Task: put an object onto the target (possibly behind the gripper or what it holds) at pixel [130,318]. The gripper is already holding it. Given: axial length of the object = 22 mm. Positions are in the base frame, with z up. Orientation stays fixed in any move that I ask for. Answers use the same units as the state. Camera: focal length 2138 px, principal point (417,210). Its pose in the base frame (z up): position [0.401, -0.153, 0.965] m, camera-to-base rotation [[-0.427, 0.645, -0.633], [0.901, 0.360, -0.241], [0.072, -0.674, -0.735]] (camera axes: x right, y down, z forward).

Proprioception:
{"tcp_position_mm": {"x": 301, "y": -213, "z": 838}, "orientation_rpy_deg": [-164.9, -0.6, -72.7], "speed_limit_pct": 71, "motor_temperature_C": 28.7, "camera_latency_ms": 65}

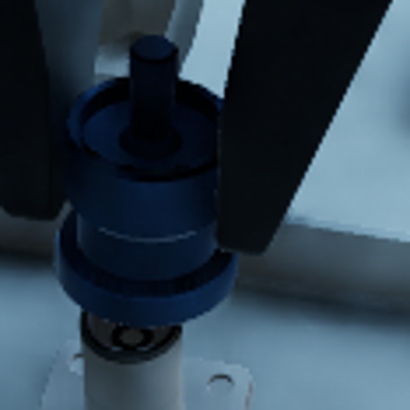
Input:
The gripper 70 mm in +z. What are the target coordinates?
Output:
{"x": 301, "y": -213, "z": 908}
